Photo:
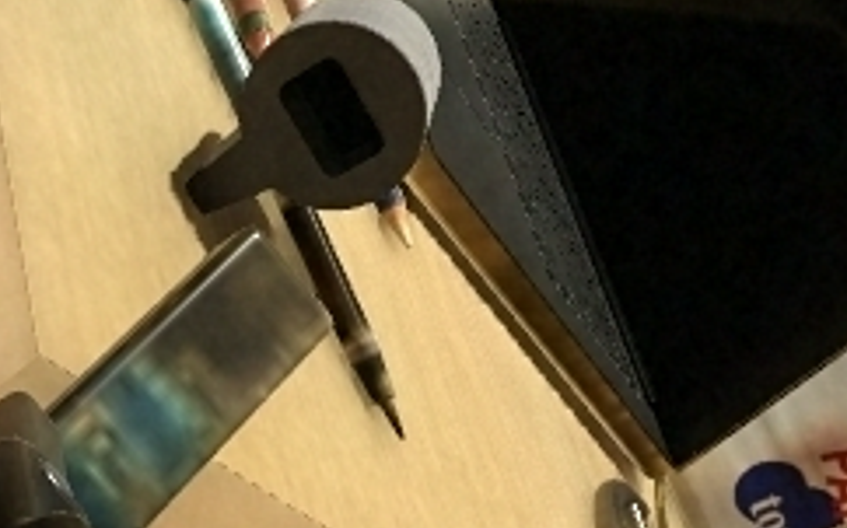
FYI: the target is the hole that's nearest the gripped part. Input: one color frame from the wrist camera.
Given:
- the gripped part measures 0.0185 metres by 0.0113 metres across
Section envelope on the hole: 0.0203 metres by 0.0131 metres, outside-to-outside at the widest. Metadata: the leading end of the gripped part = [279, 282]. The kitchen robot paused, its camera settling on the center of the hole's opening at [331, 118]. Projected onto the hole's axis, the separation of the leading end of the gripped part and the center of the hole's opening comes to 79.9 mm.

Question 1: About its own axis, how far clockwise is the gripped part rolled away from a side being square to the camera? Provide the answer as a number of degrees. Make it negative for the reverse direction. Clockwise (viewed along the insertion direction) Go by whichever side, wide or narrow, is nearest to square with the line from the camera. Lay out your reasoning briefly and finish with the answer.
Across its leading end, its midline runs from [237, 231] to [320, 332]
Square to the camera, that would run from [232, 235] to [325, 329]
So it's rolled about 9° clockwise
Answer: +9
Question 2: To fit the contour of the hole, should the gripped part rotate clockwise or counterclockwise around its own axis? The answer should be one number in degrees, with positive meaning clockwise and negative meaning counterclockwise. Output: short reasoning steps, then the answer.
Across its leading end, its midline runs from [237, 231] to [320, 332]
Matched to the hole, that would run from [242, 228] to [314, 334]
So it's rolled about 9° counterclockwise
Answer: +9
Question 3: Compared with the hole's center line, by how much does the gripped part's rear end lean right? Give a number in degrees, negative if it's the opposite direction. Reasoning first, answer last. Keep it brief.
Leading end at [279, 282]
30 mm back along its center line: [145, 417]
If it were straight, that would be at [239, 362]
The difference has a component of 103.7 px left
At about 7.92 px/mm, that's 103.7 / 7.92 = 13.1 mm
Its rear end leans asin(13.1 / 30) = 26° that way, so its leading end points right
Answer: -26
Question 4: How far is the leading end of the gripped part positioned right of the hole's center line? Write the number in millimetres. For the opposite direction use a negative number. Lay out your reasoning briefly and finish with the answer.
Leading end at [279, 282], hole at [331, 118]
Gap along the axis ≈ 79.9 mm
Pushed straight in, it lands at [346, 148]
Its miss has a component of 16.8 px right
Scale that way ≈ 5.28 px/mm
Offset = 16.8 / 5.28 = 3.2 mm
Answer: +3.2
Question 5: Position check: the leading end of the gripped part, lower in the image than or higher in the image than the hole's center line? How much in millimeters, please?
5.4 mm lower
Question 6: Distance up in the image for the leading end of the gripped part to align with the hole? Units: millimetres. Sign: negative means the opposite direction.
+5.4
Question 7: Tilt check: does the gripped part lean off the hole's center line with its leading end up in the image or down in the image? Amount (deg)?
21° up
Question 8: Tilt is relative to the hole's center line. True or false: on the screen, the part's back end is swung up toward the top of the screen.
False
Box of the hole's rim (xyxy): [273, 52, 388, 182]
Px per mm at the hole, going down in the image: 5.4
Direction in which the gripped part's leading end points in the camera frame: [0.60, -0.64, 0.48]
